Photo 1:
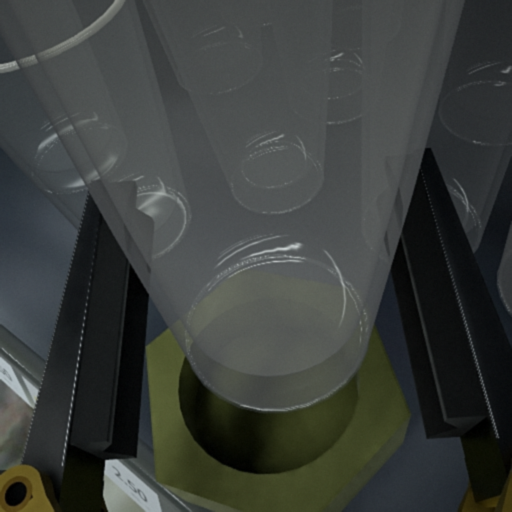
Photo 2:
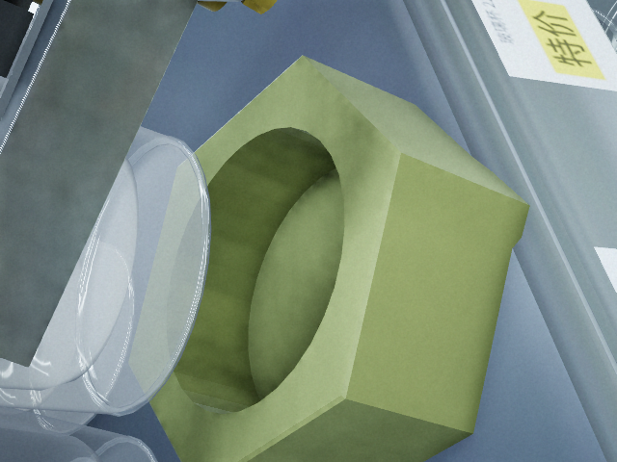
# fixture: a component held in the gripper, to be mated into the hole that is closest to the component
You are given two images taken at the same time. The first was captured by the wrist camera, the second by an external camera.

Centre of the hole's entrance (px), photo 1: x=266, y=376
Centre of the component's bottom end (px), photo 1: x=275, y=327
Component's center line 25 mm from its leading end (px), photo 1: x=270, y=282
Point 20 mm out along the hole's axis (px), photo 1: x=258, y=353
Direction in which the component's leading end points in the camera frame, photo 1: [0.10, 0.65, 0.76]
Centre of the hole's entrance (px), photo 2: x=249, y=267
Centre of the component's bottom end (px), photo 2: x=146, y=276
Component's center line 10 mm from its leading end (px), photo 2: x=104, y=267
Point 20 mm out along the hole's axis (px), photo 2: x=174, y=243
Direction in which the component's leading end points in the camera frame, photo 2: [0.83, 0.21, 0.51]
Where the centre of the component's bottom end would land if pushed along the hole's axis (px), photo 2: x=222, y=299
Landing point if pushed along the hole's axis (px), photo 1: x=282, y=352

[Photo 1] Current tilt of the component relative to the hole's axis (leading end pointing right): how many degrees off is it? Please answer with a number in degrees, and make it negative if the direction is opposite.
-5

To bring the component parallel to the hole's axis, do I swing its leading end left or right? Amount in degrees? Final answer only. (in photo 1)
5 degrees right

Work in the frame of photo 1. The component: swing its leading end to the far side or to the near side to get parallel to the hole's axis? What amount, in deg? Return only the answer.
4 degrees to the far side

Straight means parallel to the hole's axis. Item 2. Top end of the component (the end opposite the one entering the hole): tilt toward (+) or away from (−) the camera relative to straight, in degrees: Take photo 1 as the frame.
-4°

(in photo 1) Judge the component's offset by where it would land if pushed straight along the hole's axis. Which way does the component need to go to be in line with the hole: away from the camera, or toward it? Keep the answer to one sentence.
It needs to go toward the camera.
